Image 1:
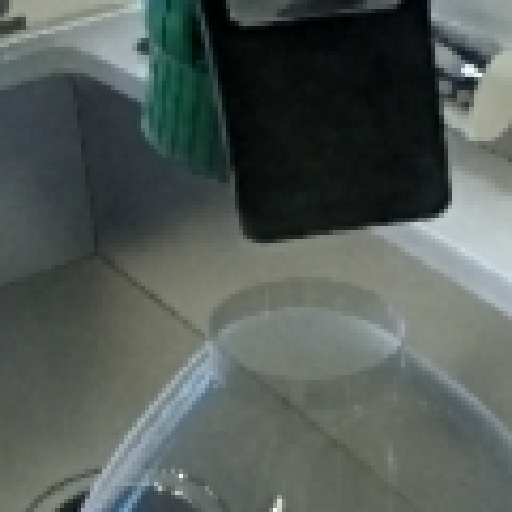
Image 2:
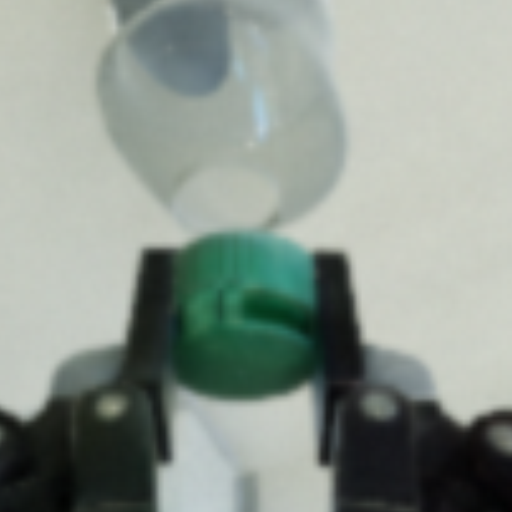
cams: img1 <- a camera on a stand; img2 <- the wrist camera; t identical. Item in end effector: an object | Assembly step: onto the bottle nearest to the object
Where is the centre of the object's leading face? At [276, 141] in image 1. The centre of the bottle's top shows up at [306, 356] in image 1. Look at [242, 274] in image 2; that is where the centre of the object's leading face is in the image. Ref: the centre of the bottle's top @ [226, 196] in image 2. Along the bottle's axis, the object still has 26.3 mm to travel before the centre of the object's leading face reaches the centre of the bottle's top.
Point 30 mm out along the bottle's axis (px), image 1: [297, 119]
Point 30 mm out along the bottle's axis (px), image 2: [226, 296]
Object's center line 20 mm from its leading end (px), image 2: [242, 365]
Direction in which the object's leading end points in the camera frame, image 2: [0.00, -0.82, 0.57]
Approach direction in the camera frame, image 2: [-0.02, -0.70, 0.71]
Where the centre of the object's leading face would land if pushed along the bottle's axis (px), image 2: [240, 188]
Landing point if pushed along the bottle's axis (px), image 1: [286, 344]
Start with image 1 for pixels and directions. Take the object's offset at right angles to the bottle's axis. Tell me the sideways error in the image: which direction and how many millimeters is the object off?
Left, 2.4 mm
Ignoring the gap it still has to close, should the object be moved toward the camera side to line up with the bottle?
Yes
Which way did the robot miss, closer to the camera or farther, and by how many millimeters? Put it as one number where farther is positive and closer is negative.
+2.9 mm
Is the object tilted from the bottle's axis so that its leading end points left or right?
Left
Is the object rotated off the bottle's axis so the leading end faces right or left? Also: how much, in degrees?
Left, 10.6°
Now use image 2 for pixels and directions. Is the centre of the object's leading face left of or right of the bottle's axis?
Right
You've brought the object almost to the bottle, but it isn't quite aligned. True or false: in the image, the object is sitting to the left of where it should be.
False
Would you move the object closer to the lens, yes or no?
No
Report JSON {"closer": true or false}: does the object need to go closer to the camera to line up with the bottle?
{"closer": false}
